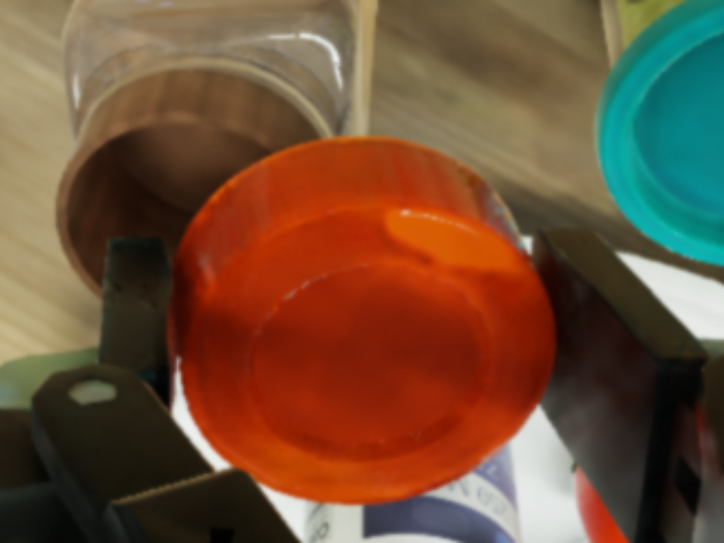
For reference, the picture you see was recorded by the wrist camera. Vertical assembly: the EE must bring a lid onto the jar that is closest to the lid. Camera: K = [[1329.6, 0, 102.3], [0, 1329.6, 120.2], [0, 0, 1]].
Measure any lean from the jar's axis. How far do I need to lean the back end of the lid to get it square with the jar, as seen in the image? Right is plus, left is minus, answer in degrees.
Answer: -11.7°

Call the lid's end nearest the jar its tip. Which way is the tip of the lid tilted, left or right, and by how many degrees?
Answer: Left, 11.7 degrees

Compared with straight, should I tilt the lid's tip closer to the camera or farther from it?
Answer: Closer to the camera.

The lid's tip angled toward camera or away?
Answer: away

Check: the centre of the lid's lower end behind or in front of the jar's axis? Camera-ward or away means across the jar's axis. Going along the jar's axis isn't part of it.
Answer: in front
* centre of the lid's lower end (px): (345, 290)
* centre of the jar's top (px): (190, 231)
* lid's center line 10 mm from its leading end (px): (360, 339)
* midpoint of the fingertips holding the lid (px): (341, 294)
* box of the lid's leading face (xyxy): [169, 135, 523, 428]
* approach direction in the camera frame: [0.19, -0.53, 0.83]
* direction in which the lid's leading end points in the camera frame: [-0.01, -0.45, 0.89]
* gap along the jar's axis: 8 mm
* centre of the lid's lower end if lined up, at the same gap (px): (181, 270)
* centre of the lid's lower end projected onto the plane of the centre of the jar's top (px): (348, 249)
